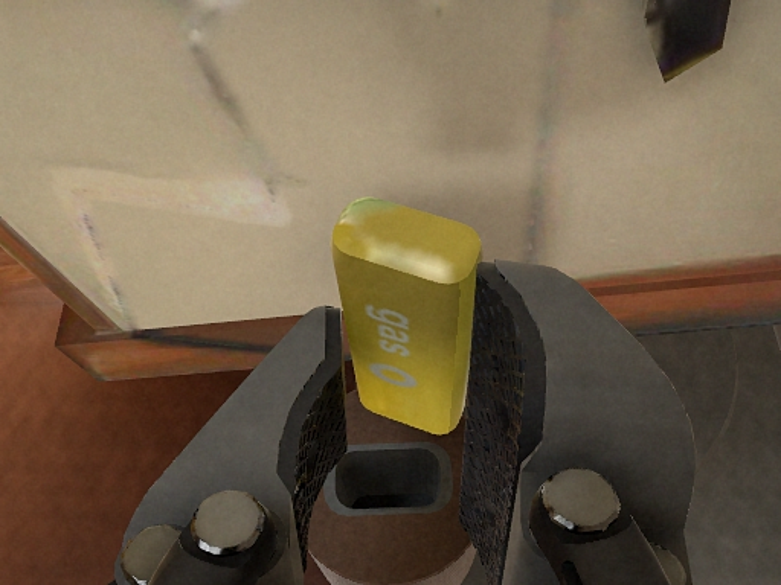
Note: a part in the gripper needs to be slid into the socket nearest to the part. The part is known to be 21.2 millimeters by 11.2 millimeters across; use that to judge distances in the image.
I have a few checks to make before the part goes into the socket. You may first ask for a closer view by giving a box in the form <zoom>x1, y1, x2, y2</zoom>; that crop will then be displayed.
<zoom>230, 170, 600, 540</zoom>
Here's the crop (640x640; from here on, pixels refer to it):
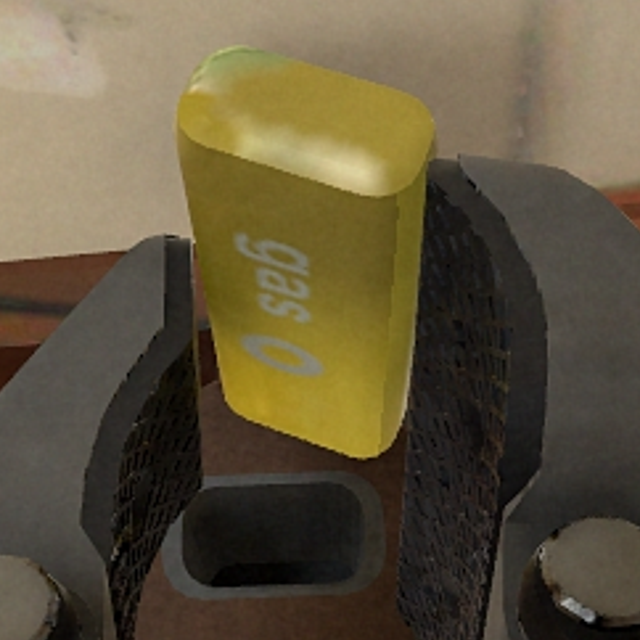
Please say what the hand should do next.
Turn the part 23° anticlockwise, as seen from its tail end. Shift the part 6.6 mm to the left and 11.2 mm toward the viewer. Then slide it straight in.
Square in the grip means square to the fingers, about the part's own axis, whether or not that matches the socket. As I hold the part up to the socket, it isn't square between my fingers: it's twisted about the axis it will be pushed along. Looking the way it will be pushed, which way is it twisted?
Clockwise
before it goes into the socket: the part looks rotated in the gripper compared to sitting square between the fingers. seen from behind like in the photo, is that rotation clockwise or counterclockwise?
clockwise
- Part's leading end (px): (314, 402)
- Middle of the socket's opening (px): (273, 533)
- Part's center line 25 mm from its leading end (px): (311, 311)
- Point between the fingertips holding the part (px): (306, 258)
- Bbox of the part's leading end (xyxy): [228, 345, 402, 462]
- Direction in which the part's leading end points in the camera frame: [0.04, 0.50, 0.87]
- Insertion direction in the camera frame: [0.04, 0.50, 0.87]
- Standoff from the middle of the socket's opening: 13.6 mm
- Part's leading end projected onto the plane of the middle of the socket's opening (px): (316, 442)
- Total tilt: 0°
